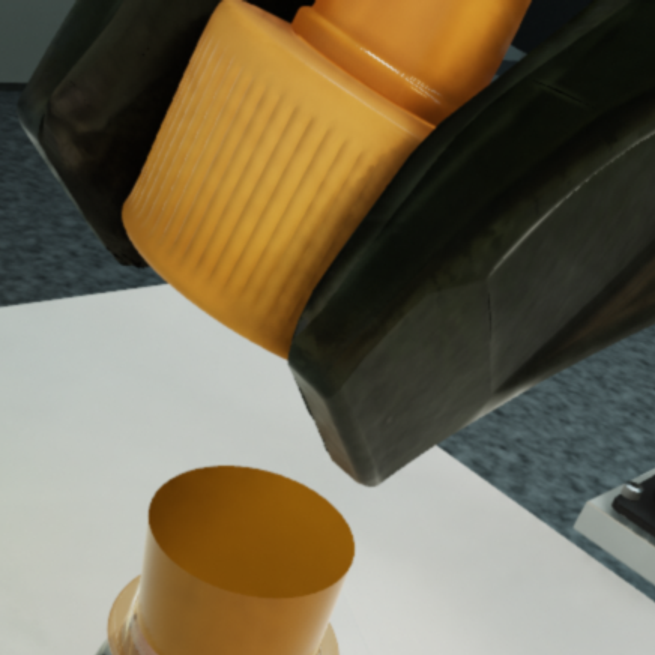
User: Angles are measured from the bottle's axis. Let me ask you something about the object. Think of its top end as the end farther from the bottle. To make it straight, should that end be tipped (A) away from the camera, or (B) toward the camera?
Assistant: B
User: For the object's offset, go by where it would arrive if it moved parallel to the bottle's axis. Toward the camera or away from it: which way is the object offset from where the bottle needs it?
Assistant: Toward
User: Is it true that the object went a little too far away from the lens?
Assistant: No
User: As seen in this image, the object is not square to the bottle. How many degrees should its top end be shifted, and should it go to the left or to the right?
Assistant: 16 degrees, to the left
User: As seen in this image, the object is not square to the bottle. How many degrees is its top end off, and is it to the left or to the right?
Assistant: 16 degrees, to the right
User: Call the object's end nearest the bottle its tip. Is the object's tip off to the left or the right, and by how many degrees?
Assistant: The left, 16°
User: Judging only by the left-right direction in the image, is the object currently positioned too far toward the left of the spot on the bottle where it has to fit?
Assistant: Yes
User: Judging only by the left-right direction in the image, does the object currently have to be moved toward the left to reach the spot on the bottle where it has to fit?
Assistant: No
